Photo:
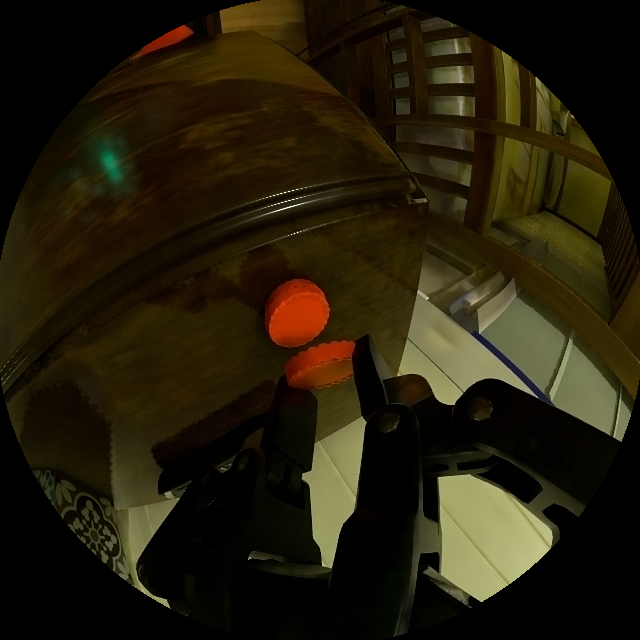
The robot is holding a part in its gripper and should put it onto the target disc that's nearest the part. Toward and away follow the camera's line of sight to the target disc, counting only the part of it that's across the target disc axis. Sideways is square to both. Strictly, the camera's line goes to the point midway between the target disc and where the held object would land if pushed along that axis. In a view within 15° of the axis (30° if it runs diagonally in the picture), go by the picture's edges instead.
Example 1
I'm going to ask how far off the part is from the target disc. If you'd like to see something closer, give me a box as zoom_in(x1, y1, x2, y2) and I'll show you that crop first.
zoom_in(230, 270, 390, 430)
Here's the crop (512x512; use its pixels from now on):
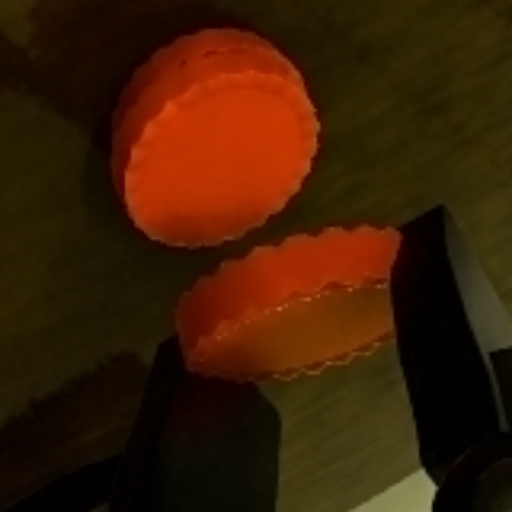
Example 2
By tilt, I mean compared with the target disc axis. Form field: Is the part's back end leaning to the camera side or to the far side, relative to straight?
The back end leans 11.0° to the far side.
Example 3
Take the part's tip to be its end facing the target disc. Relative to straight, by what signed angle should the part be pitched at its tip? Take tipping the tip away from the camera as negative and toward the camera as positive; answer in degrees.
-11.0°
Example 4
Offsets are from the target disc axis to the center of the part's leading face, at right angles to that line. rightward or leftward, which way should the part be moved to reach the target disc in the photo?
rightward
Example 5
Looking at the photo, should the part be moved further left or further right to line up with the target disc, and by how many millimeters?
Further right, 1.7 mm
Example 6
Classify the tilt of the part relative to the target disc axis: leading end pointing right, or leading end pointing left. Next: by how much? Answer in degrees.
18.0° right
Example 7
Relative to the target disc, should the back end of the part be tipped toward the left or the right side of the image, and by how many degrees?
Toward the right side, 18.0 degrees
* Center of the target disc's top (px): (227, 167)
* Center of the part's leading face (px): (299, 289)
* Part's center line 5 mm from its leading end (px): (310, 325)
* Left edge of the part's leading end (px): (183, 328)
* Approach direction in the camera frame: [-0.48, -0.56, 0.67]
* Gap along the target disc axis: 25.0 mm
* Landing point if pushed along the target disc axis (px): (216, 173)
